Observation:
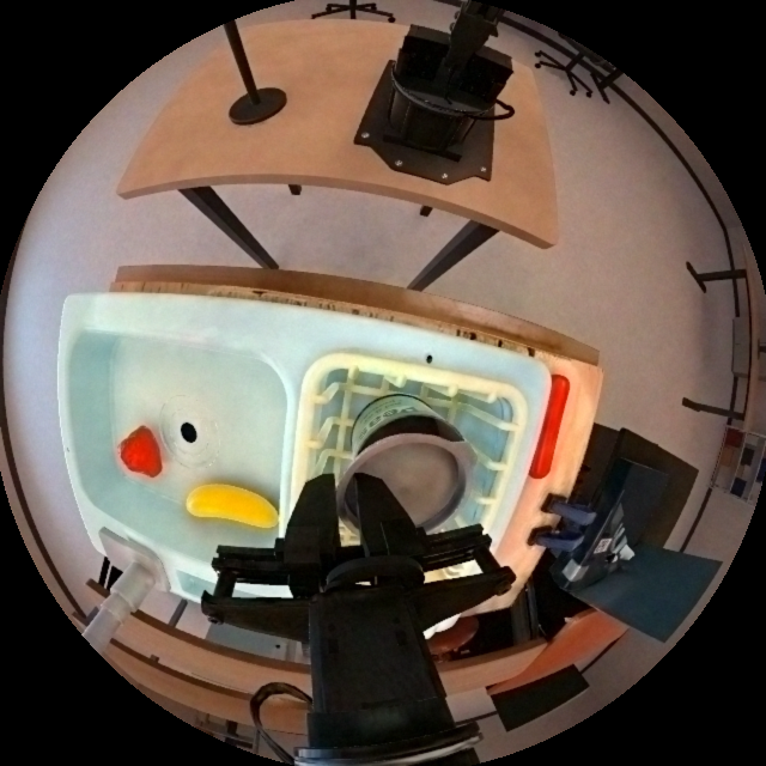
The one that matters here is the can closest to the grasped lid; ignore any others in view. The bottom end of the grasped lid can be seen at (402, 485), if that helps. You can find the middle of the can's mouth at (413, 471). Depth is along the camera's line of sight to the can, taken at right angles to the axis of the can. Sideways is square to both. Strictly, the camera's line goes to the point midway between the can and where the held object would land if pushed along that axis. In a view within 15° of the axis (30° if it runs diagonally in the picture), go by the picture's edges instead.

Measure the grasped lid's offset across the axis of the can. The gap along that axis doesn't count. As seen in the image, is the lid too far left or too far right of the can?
Too far left

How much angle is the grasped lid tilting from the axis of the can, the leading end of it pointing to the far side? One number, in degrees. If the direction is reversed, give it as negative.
-8
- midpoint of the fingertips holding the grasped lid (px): (345, 493)
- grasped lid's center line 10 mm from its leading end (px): (408, 498)
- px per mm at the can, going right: 1.9
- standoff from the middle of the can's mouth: 10 mm
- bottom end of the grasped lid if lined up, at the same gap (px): (418, 480)
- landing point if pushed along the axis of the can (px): (399, 476)
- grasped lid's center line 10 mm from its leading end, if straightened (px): (406, 495)
